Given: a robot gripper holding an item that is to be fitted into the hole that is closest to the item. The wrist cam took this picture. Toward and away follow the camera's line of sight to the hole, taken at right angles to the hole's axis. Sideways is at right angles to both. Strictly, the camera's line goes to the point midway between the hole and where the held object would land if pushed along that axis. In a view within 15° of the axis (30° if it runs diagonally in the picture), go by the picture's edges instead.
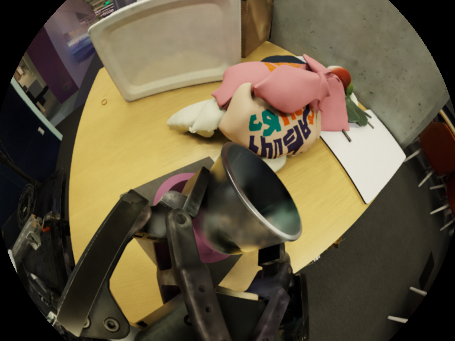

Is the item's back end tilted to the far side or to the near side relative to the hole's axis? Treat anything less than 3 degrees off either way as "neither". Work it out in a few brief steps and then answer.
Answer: Leading end at (218, 222)
50 mm back along its center line: (265, 187)
If it were straight, that would be at (258, 191)
The difference has a component of 9.7 px to the far side
At about 0.86 px/mm, that's 9.7 / 0.86 = 11.3 mm
Its back end leans asin(11.3 / 50) = 13° that way, so its leading end points to the near side
Final answer: Far side
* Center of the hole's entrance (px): (203, 213)
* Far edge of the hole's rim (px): (225, 195)
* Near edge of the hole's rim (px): (172, 236)
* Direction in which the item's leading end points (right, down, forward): [-0.66, 0.62, 0.42]
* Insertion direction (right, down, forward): [-0.53, 0.59, 0.61]
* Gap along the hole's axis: 10.4 mm
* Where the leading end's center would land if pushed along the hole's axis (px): (212, 227)
